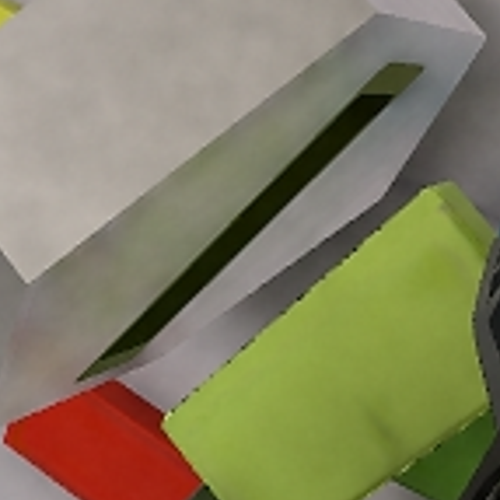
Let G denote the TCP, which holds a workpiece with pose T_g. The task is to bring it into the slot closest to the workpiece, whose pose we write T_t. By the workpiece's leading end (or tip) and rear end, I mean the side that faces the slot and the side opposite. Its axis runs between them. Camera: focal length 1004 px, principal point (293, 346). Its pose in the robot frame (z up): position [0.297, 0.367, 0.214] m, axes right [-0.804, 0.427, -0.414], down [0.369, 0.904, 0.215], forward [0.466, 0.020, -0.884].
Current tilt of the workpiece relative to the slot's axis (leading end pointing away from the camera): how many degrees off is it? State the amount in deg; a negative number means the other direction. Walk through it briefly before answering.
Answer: If it were straight, the workpiece would be seen about 82° from end-on
It's seen about 84° from end-on
Its rear end leans 84 - 82 = 2° away from the camera, so its leading end points toward the camera
So: -2

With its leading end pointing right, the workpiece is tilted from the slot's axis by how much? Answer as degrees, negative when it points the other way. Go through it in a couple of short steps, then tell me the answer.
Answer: Leading end at (295, 306)
30 mm back along its center line: (414, 456)
If it were straight, that would be at (416, 455)
The difference has a component of 1.6 px left
At about 6.43 px/mm, that's 1.6 / 6.43 = 0.2 mm
Its rear end leans asin(0.2 / 30) = 0° that way
So: 0

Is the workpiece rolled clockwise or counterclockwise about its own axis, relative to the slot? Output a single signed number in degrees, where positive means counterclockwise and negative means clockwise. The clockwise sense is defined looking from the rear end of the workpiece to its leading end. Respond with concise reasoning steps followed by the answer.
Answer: Across its leading end, its midline runs from (173, 413) to (441, 179)
Matched to the slot, that would run from (175, 412) to (439, 179)
So it's rolled about 1° clockwise
So: -1

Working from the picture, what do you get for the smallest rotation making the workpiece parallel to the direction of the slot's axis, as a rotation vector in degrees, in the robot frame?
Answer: [1, 0, 1]

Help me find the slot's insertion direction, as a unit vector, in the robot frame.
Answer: [0.26, -0.97, 0.00]

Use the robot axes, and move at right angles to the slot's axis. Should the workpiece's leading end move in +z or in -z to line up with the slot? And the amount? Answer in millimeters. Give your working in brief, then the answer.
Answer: Move right ≈ 0.1 mm, along [-0.87, -0.24, -0.43]
Move away from the camera ≈ 2.9 mm, along [0.42, 0.11, -0.90]
z: 0.1 × -0.43 + 2.9 × -0.9 = -2.7 mm
So: -z, 2.7 mm

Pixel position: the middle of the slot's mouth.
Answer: (239, 234)

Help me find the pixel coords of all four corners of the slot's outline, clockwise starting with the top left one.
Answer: (360, 93), (397, 94), (146, 342), (95, 362)

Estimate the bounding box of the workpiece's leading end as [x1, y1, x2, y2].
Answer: [155, 176, 451, 423]

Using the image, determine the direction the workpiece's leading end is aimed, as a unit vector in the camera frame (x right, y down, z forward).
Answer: [-0.62, -0.78, 0.08]

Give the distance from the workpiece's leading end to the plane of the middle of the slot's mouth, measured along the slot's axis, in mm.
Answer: 15.3 mm

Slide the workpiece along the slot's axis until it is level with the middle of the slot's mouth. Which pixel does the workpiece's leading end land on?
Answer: (236, 232)
